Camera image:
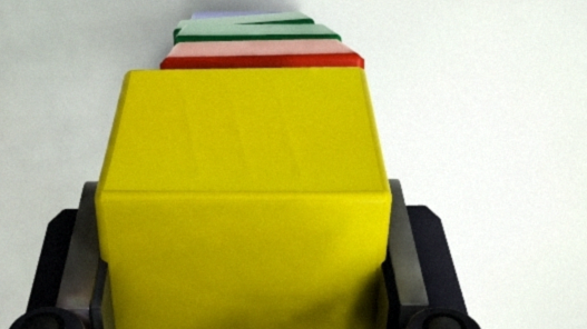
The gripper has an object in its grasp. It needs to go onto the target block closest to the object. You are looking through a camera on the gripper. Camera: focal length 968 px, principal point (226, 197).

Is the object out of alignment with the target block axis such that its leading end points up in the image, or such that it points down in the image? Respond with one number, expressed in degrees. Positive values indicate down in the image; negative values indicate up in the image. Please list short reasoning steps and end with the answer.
Leading end at (244, 167)
50 mm back along its center line: (246, 315)
If it were straight, that would be at (248, 229)
The difference has a component of 91.4 px down in the image
At about 5.45 px/mm, that's 91.4 / 5.45 = 16.8 mm
Its back end leans asin(16.8 / 50) = 20° that way, so its leading end points up in the image
Answer: -20

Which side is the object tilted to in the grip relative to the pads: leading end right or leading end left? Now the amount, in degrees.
0°

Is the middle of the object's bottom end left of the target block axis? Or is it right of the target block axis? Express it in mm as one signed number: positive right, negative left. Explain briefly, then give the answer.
Leading end at (244, 167), target block at (263, 155)
Gap along the axis ≈ 25.7 mm
Pushed straight on, it lands at (243, 146)
Its miss has a component of 19.4 px left
Scale that way ≈ 4.05 px/mm
Offset = 19.4 / 4.05 = 4.8 mm
Answer: -4.8

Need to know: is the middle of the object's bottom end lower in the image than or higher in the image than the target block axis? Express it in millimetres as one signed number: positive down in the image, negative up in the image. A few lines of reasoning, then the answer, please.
Leading end at (244, 167), target block at (263, 155)
Gap along the axis ≈ 25.7 mm
Pushed straight on, it lands at (243, 146)
Its miss has a component of 9.0 px up in the image
Scale that way ≈ 3.97 px/mm
Offset = 9.0 / 3.97 = 2.3 mm
Answer: -2.3

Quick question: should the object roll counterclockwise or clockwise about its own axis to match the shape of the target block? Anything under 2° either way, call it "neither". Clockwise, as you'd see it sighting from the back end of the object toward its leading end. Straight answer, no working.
neither
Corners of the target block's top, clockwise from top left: (158, 57), (365, 53), (363, 247), (166, 251)
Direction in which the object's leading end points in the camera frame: [0.01, -0.55, 0.83]
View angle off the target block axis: 12°
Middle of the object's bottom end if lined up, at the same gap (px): (266, 178)
